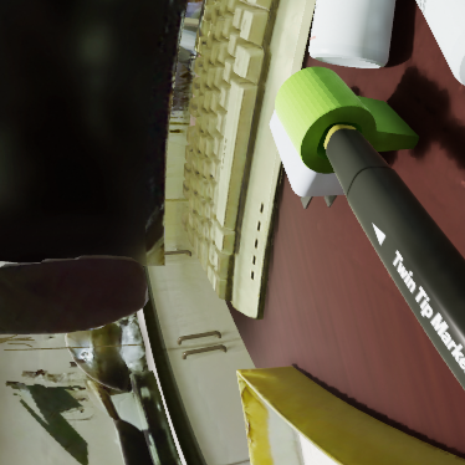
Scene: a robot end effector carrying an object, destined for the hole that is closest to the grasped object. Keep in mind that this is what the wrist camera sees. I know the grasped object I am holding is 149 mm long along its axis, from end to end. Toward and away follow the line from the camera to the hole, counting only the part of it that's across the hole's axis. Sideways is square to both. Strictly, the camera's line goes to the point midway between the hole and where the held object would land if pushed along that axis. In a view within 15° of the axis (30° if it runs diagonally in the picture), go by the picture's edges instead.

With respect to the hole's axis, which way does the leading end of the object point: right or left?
right

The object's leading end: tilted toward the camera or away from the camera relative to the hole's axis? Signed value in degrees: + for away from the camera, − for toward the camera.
4

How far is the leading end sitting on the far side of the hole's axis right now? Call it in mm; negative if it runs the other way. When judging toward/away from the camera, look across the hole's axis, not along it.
-2.5

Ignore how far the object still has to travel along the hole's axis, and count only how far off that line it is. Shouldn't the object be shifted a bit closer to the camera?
No
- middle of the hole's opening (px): (339, 141)
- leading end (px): (340, 137)
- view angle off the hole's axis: 46 deg
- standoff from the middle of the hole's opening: 1.2 mm
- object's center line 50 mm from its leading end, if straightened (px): (423, 247)
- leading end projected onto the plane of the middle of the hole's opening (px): (338, 135)
